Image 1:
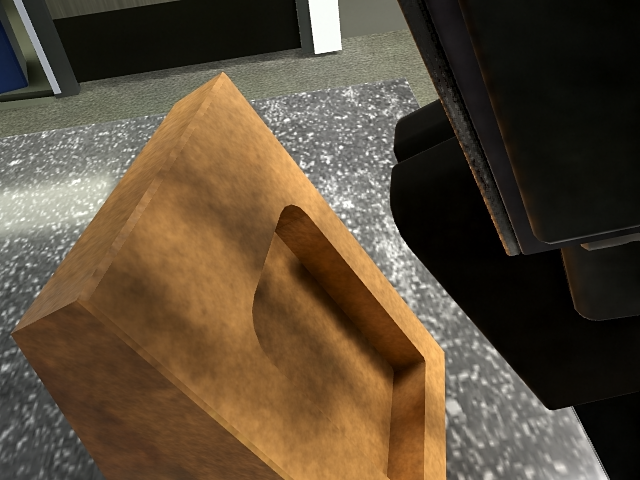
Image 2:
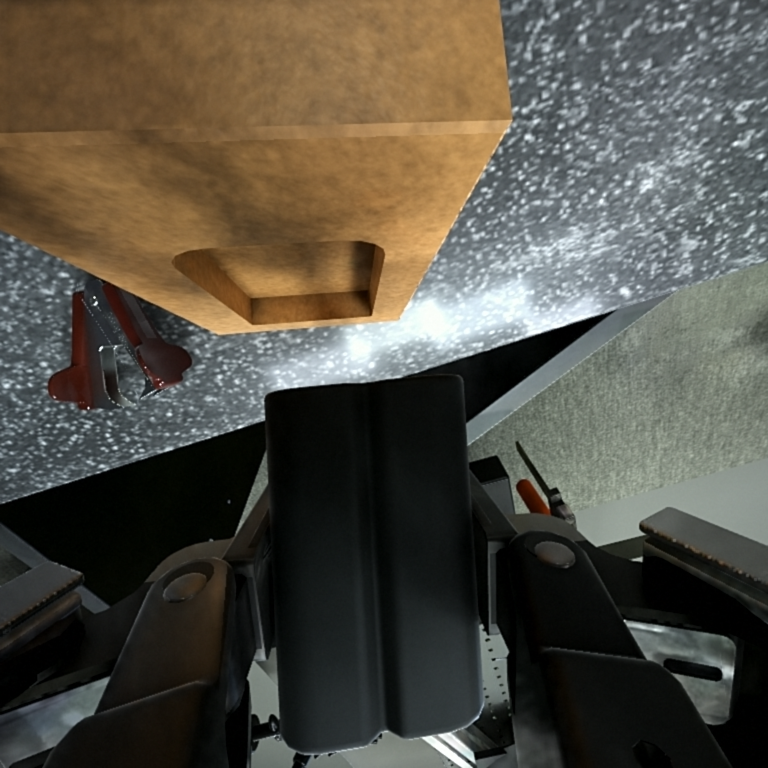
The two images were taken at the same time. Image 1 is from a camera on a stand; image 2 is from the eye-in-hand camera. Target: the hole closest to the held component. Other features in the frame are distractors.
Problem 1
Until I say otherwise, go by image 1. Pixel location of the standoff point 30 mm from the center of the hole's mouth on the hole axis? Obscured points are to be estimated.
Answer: (478, 306)

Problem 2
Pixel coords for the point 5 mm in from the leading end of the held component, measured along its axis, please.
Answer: (489, 250)

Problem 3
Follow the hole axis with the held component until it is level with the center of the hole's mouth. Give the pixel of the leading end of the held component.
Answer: (360, 300)

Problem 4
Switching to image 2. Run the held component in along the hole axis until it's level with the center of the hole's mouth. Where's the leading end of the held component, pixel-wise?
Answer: (354, 291)

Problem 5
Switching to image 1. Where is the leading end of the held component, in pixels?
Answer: (468, 259)

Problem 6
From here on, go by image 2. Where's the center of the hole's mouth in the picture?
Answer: (299, 295)

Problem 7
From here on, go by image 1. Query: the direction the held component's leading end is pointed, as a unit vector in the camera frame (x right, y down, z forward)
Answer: [-0.77, 0.41, 0.48]

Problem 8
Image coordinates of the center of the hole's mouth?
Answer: (354, 349)

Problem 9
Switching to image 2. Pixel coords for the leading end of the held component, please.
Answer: (363, 392)

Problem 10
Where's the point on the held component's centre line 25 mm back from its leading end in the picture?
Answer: (372, 483)

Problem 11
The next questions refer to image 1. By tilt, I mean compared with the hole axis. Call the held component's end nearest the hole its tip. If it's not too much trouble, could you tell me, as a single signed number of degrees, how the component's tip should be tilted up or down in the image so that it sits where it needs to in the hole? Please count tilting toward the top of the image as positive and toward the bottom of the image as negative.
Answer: +3°

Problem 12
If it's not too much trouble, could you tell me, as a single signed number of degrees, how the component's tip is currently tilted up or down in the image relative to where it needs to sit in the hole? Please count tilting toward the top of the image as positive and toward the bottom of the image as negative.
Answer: -3°

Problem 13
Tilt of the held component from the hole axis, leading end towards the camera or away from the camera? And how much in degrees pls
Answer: 2° away

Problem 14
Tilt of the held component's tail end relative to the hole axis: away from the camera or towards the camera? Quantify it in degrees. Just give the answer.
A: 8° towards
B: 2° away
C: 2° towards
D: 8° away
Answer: C

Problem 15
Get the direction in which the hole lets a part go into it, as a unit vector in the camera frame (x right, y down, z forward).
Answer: [-0.81, 0.37, 0.45]

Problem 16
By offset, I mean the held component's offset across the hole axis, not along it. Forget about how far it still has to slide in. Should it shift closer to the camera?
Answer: Yes

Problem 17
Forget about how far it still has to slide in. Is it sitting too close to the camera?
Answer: No

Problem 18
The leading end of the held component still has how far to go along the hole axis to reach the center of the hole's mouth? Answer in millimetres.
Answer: 28.7 mm

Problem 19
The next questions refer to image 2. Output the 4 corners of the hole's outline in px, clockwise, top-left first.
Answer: (151, 251), (389, 237), (371, 316), (252, 325)

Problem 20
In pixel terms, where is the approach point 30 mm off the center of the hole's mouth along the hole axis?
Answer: (309, 402)

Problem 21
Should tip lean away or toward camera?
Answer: toward

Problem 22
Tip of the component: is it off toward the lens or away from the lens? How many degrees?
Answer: Away from the lens, 4°
